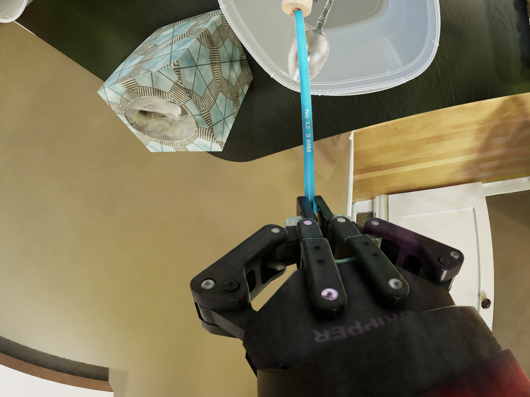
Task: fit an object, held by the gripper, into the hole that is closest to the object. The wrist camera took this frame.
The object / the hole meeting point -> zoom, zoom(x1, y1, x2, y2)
zoom(260, 0, 360, 100)
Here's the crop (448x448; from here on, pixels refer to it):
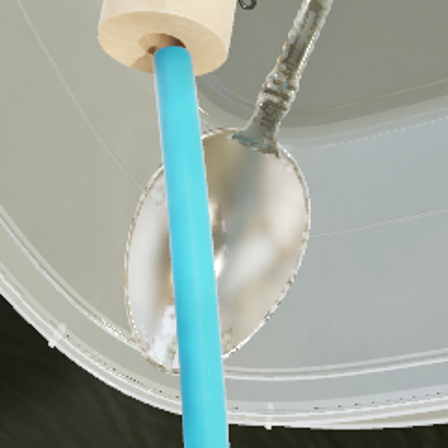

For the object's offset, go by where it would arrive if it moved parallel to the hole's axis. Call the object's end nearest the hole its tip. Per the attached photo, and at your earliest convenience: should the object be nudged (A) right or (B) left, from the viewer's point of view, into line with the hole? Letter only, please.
B

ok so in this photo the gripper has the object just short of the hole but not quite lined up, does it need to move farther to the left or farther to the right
farther to the left

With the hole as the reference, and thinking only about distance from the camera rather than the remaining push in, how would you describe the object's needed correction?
Closer to the camera

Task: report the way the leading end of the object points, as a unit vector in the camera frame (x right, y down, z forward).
[-0.03, -0.99, -0.12]

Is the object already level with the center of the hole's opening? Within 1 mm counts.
Yes

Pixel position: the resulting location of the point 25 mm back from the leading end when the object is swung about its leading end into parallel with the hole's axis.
(151, 165)

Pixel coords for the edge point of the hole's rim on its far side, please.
(160, 56)

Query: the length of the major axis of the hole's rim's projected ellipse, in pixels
48

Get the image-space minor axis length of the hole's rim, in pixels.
23

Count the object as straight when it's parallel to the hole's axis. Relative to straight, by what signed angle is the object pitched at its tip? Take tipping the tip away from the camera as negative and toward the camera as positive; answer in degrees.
-6°

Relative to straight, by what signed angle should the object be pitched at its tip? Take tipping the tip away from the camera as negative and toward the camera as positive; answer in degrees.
+6°

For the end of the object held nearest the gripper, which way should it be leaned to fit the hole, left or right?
left

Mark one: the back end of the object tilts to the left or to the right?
right

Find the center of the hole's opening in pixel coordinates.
(162, 45)

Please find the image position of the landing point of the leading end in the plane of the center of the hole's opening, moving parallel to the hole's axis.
(172, 51)

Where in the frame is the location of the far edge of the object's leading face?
(170, 65)

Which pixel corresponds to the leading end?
(171, 54)
